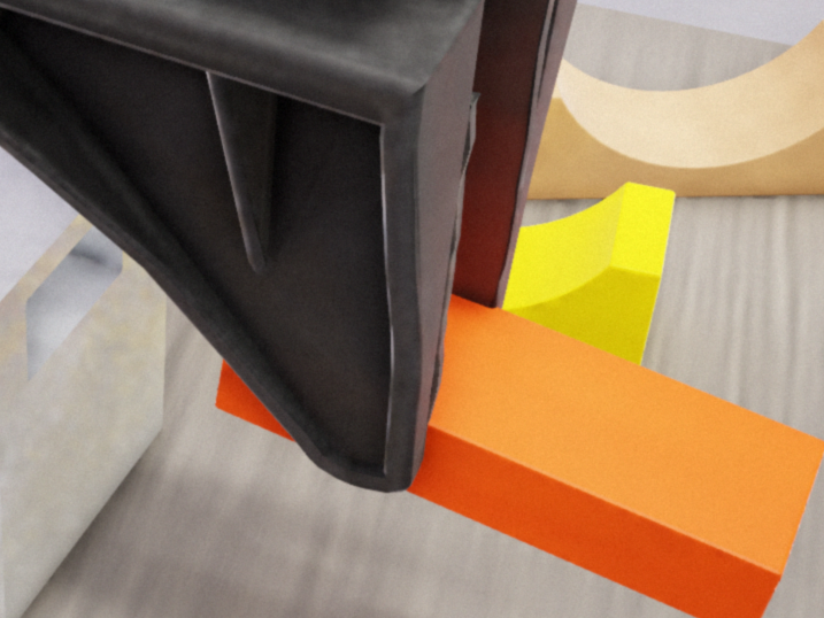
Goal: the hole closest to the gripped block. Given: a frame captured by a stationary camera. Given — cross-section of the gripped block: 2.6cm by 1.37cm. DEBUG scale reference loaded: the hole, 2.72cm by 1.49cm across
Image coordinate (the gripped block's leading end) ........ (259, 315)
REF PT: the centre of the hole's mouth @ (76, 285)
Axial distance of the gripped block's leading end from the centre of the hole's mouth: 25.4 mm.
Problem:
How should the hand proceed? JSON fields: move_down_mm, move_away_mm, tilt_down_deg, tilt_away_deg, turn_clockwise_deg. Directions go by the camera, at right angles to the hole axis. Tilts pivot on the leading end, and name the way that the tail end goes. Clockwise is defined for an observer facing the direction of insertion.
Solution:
{"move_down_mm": 4.7, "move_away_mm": -4.2, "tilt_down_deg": -3, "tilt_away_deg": -5, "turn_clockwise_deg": 1}
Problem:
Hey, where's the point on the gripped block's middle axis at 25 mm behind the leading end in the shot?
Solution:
(425, 386)
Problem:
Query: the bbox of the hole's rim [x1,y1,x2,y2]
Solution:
[25, 191, 123, 382]
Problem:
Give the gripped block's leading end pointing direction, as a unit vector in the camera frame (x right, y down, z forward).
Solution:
[-0.90, -0.37, 0.24]
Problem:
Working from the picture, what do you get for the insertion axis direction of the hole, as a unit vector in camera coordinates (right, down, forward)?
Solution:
[-0.90, -0.31, 0.31]
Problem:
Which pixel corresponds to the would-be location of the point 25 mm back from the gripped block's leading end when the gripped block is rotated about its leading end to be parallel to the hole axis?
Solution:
(426, 375)
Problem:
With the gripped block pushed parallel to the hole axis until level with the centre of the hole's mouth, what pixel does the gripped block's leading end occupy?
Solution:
(98, 258)
